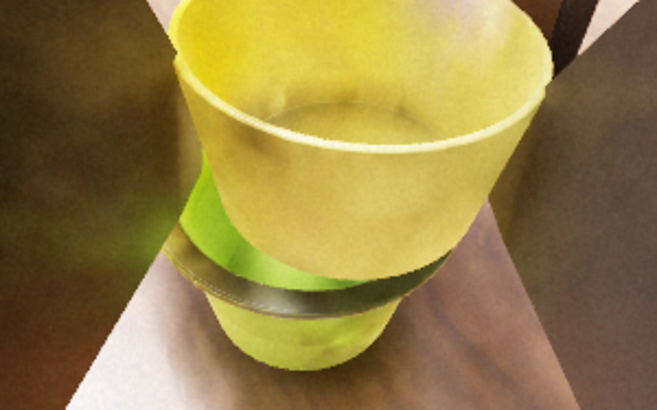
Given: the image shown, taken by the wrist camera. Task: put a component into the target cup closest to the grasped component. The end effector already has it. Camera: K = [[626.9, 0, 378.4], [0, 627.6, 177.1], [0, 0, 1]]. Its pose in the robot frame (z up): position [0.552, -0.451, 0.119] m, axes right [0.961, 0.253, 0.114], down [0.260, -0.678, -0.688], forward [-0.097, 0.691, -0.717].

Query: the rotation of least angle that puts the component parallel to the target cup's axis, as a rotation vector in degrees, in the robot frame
[3, 2, 0]
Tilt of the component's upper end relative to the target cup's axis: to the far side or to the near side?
Far side
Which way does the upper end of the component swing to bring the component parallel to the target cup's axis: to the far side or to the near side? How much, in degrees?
Near side, 4 degrees
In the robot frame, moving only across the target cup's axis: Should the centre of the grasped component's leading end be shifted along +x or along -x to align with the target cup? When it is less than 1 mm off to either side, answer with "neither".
-x
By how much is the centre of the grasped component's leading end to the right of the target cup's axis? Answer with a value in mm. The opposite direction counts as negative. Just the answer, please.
6.8
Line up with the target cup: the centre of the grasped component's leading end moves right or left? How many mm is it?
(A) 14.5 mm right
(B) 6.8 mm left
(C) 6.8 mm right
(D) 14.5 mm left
B
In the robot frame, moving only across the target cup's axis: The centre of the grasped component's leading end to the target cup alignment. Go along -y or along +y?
+y
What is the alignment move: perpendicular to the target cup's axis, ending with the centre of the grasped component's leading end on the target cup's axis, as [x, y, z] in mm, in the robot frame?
[-7.8, 3.1, 0.0]
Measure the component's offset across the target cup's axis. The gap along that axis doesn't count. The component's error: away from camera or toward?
Toward the camera.
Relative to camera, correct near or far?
Far
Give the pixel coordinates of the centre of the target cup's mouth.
(311,175)
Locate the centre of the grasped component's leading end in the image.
(350,179)
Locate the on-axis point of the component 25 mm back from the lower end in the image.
(363,48)
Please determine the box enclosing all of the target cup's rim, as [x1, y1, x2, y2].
[172, 90, 442, 288]
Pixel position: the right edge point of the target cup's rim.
(443,186)
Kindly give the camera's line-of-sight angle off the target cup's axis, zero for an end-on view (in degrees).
44 degrees
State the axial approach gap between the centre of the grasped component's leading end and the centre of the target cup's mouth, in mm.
5.0 mm
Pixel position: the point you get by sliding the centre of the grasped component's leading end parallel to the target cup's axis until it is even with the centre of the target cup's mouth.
(348,199)
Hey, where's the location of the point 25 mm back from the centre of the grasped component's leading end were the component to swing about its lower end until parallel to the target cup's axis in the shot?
(365,55)
